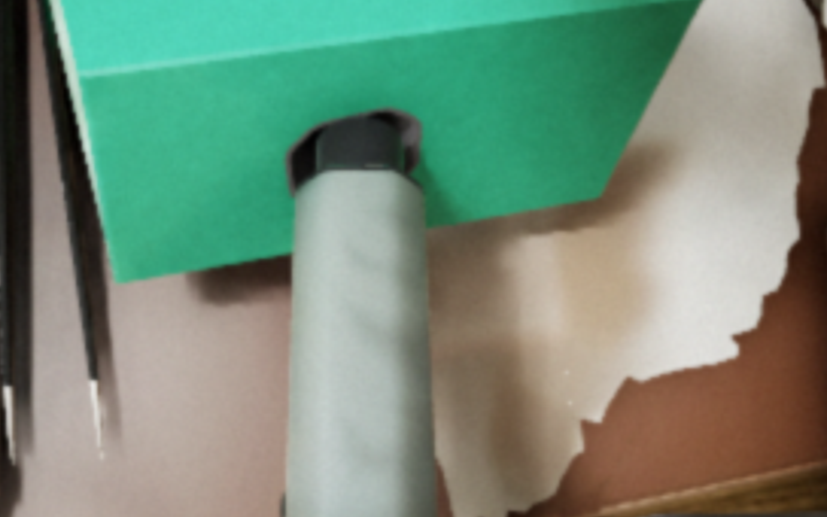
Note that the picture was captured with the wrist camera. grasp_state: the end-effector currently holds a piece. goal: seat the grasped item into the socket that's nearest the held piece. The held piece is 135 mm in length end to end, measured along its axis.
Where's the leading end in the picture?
[359, 141]

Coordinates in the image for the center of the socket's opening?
[354, 159]

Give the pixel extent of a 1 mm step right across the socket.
7.1

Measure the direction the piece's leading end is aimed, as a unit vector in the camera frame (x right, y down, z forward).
[-0.02, -0.87, 0.49]

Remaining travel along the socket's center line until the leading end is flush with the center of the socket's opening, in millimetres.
1.4 mm

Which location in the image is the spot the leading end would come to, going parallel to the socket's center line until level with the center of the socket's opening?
[356, 133]

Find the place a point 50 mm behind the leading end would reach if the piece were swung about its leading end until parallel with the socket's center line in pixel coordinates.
[477, 474]

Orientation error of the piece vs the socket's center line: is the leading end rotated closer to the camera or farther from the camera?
farther

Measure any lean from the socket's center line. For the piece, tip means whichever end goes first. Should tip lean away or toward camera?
toward

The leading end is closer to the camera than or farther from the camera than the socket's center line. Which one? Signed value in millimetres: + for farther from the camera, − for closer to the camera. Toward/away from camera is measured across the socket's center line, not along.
-5.5

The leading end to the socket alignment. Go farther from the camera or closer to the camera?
farther

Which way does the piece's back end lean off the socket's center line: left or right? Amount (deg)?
left, 14°

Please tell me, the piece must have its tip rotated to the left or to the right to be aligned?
To the left.

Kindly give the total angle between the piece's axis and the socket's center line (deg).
17°
